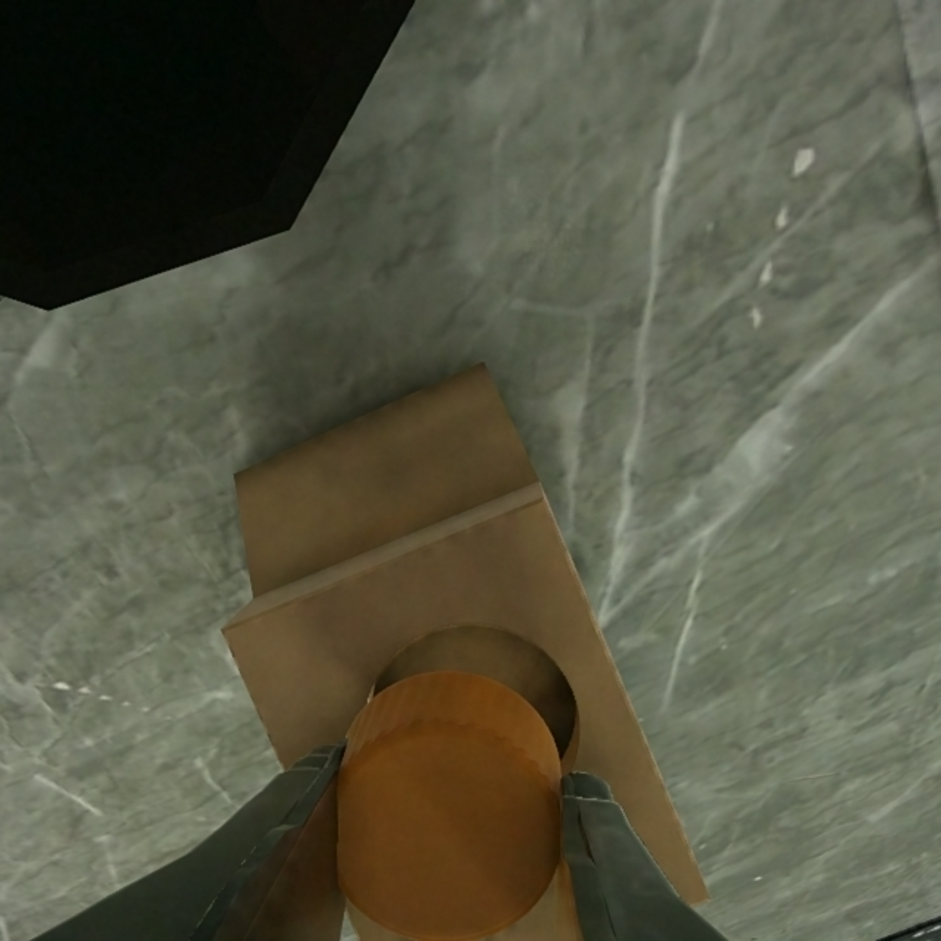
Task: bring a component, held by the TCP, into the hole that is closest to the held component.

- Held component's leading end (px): (449, 776)
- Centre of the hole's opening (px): (471, 729)
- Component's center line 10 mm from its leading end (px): (444, 814)
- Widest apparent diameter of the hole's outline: 216 px
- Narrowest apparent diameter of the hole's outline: 208 px
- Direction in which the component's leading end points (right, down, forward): [0.04, -0.18, 0.98]
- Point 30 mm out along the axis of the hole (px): (463, 819)
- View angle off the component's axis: 25.7°
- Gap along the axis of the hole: 10.4 mm
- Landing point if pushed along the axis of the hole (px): (453, 748)
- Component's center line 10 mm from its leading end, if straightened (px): (445, 807)
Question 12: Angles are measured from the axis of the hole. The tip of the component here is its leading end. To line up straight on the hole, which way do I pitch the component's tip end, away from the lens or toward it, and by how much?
Away from the lens, 4.8°
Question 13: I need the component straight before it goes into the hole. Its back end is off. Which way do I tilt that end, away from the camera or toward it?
Toward the camera.
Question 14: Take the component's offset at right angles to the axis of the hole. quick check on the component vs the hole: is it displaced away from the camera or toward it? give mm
away from the camera, 2.9 mm
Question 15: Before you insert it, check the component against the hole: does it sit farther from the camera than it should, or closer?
Farther
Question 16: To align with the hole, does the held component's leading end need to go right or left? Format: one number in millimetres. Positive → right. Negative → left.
2.2
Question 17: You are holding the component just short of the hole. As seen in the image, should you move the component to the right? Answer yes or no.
Yes
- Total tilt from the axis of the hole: 4.8°
